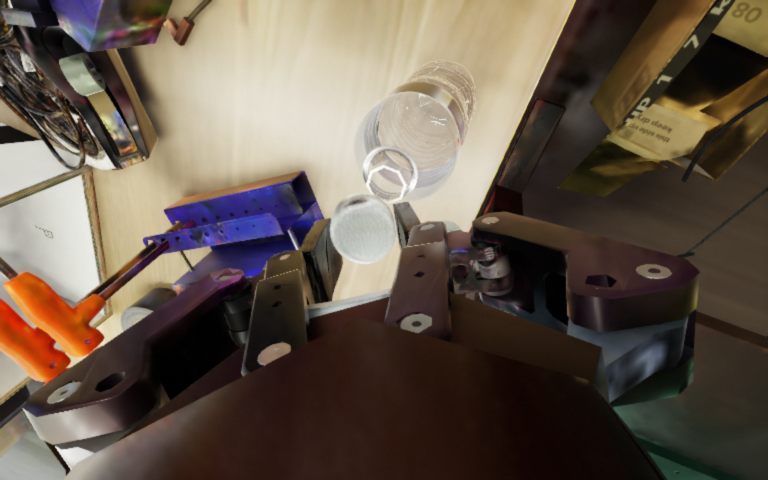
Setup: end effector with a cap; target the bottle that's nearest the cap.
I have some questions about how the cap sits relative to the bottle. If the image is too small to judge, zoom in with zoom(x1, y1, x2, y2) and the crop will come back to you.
zoom(310, 150, 470, 310)
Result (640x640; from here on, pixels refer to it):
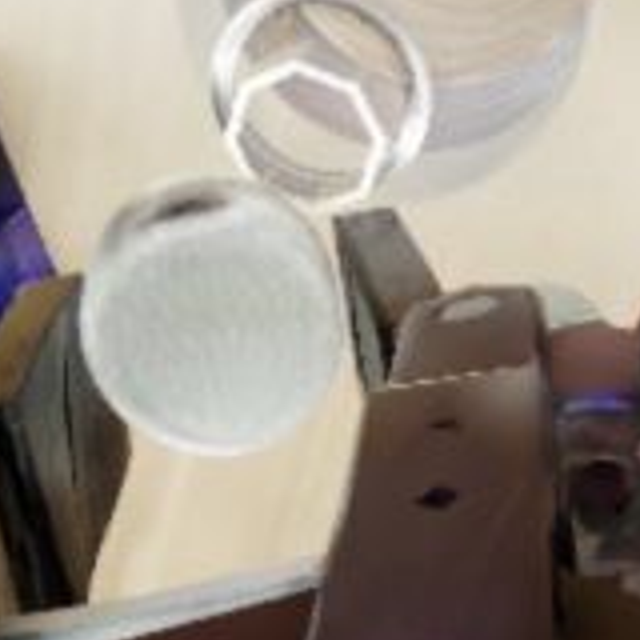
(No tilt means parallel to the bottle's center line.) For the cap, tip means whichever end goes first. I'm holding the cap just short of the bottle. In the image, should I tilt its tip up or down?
Up
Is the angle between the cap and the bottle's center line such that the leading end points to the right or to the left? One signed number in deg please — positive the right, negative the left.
-16
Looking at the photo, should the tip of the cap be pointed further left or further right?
It should be pointed further right.
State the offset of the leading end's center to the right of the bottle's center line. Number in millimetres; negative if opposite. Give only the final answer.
+2
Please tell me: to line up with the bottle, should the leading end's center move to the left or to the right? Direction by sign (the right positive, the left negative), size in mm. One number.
-2
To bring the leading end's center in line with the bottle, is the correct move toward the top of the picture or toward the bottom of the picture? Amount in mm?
down, 2 mm
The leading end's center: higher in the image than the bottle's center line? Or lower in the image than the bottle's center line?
higher
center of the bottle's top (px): (303,140)
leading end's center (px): (212,295)
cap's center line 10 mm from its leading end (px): (208,326)
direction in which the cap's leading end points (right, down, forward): [-0.02, -0.33, 0.94]
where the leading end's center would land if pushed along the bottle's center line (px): (319,130)
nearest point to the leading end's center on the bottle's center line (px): (194,306)
